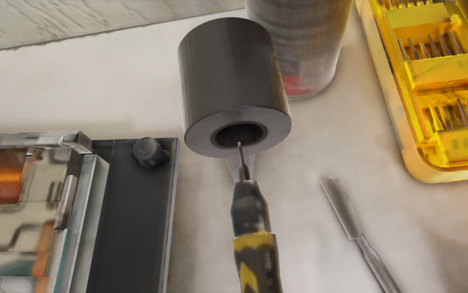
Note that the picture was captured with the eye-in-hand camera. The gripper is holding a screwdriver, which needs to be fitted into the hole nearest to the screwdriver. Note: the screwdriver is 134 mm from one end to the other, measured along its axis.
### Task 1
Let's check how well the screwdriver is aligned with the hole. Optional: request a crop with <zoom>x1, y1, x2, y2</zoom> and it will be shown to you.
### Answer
<zoom>140, 90, 340, 290</zoom>
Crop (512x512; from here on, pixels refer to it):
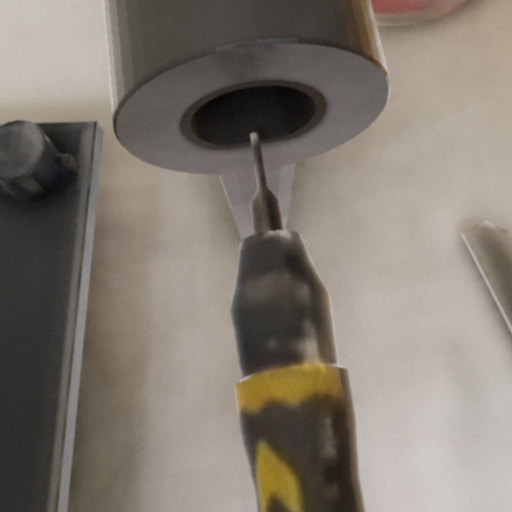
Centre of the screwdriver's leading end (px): [254, 133]
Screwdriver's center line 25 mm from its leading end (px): [278, 298]
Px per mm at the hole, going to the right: 6.8
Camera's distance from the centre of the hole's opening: 12.5 cm
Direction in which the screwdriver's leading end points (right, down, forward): [-0.13, -0.90, 0.42]
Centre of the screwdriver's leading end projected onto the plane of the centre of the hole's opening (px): [252, 125]
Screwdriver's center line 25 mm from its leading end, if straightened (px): [281, 298]

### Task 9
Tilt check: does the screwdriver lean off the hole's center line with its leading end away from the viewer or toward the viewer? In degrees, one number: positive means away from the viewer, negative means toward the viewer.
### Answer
0

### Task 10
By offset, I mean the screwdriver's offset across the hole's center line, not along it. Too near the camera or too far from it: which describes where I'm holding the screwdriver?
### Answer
Too far from it.

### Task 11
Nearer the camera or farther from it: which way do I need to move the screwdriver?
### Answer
Nearer the camera.

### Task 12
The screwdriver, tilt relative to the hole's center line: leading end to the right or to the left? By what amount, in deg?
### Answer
1° right

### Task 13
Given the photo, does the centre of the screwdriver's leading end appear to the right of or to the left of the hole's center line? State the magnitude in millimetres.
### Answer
0.3 mm left
